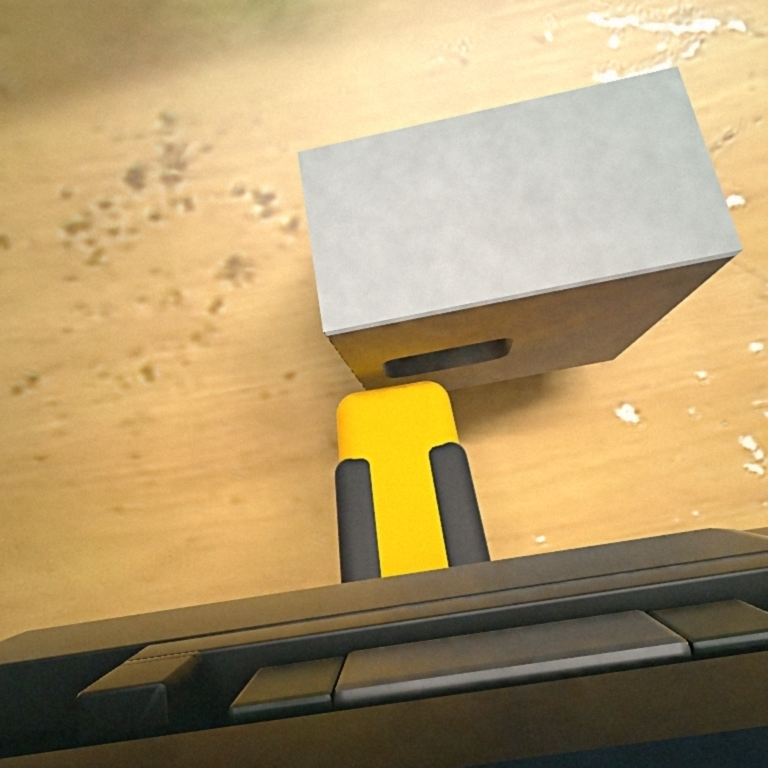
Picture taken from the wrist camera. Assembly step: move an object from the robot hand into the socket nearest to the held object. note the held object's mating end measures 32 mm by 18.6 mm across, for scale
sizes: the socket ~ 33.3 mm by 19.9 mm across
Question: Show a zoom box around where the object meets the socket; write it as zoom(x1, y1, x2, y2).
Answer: zoom(140, 260, 580, 700)
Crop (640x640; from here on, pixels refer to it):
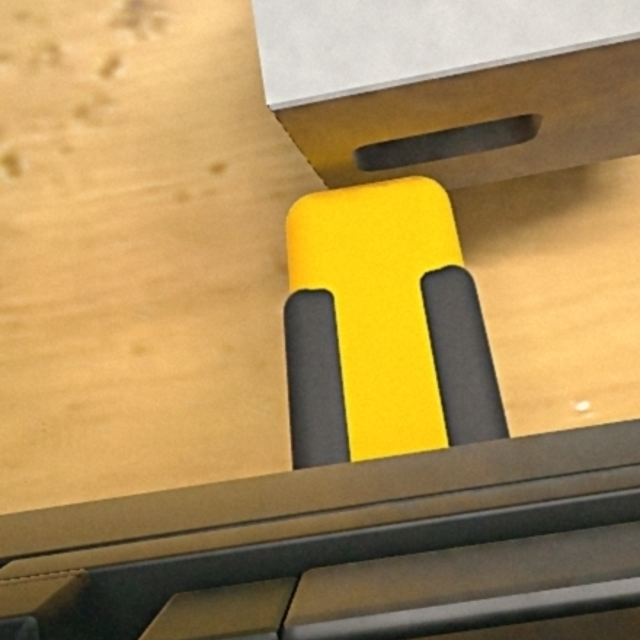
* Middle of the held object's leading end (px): [366, 199]
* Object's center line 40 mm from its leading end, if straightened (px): [403, 418]

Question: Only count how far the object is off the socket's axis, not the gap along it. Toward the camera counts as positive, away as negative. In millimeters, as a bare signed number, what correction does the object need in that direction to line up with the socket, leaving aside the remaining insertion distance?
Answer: 8.3

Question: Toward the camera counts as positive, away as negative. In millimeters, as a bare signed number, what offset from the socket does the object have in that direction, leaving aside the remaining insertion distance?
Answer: -8.3
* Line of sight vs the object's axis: 56°

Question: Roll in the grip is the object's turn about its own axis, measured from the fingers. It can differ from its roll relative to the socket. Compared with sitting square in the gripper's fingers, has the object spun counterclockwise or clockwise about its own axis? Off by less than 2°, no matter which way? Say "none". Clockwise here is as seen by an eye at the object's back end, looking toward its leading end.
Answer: none

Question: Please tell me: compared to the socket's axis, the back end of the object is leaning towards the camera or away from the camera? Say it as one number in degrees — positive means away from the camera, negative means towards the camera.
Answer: -22

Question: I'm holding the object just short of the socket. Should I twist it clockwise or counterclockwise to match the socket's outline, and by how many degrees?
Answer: Counterclockwise, 2 degrees.

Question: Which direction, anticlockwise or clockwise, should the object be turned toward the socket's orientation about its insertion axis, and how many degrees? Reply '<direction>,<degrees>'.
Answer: anticlockwise,2
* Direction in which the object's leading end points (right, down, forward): [-0.11, -0.80, 0.59]
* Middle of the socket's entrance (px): [446, 145]

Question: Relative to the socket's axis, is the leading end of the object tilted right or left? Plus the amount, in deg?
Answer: 0°
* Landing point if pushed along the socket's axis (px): [361, 172]
